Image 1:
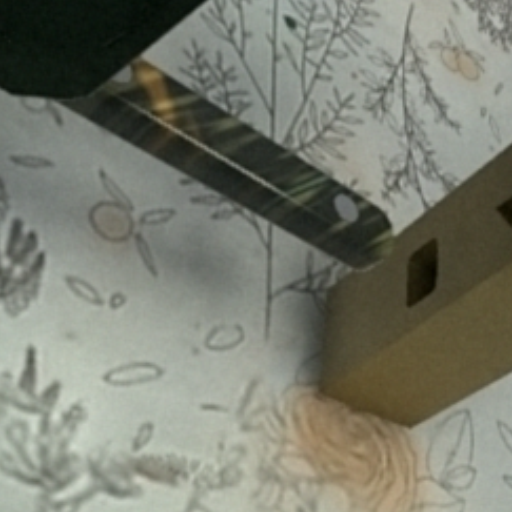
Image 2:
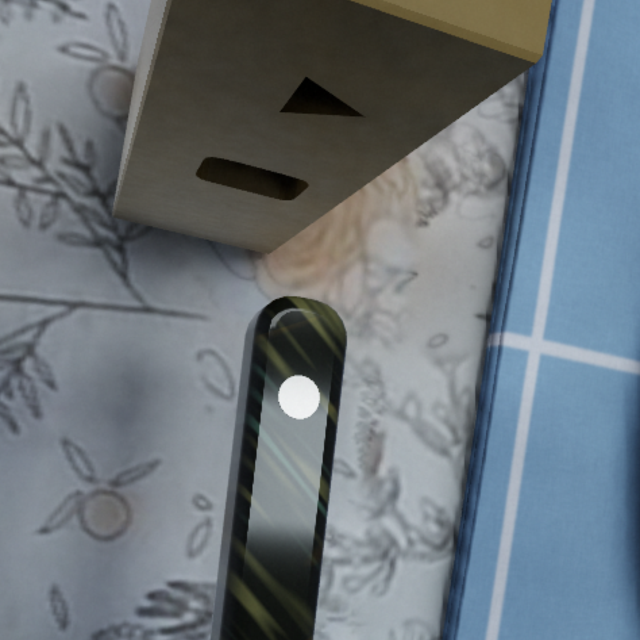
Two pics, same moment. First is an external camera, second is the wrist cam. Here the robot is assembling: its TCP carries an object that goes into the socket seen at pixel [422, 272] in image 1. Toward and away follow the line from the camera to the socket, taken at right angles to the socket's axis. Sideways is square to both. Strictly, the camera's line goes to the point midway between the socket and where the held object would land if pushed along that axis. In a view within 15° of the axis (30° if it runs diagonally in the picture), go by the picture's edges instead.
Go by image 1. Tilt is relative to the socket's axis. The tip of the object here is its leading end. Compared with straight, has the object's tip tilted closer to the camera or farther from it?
Farther from the camera.
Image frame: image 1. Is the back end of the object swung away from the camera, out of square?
No
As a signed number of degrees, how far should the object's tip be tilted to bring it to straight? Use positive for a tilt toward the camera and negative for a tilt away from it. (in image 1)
+5.2°
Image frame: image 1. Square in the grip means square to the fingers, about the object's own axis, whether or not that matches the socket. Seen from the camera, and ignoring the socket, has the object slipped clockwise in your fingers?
Yes
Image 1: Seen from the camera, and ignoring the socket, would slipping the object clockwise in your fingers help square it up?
No
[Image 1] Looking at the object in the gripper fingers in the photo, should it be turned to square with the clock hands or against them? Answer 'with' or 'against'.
against
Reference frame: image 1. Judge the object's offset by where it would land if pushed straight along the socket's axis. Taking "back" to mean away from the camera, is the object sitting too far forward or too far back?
too far forward
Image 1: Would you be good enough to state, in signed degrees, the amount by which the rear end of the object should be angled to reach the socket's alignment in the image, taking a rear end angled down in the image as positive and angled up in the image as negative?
+2.8°
